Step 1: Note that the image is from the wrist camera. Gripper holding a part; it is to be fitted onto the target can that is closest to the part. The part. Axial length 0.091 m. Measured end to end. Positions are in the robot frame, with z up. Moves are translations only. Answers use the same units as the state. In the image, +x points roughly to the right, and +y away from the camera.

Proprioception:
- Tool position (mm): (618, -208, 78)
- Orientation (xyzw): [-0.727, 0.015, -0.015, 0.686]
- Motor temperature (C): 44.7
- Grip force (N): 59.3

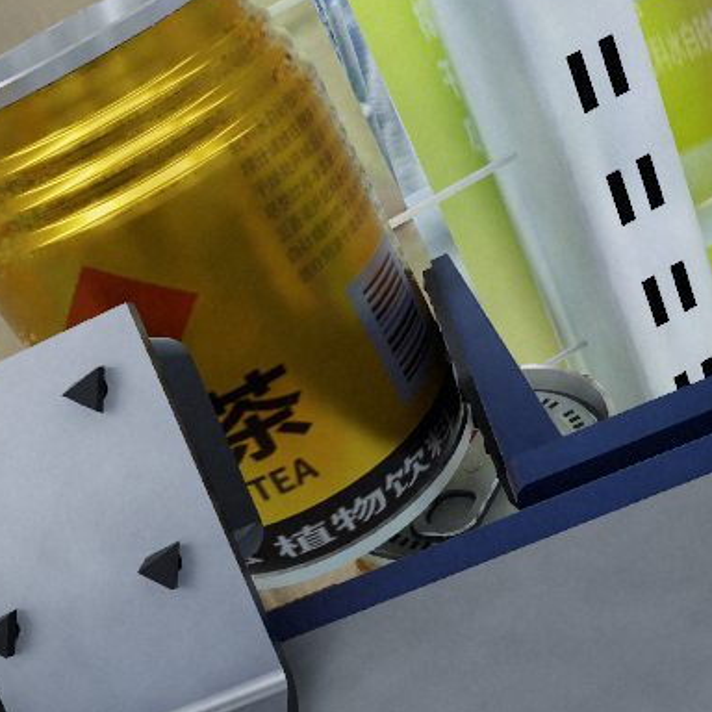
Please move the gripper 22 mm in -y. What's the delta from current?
(0, -22, 0)
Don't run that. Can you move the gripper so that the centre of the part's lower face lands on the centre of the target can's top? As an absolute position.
(645, -210, 68)
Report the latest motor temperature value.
44.7 C
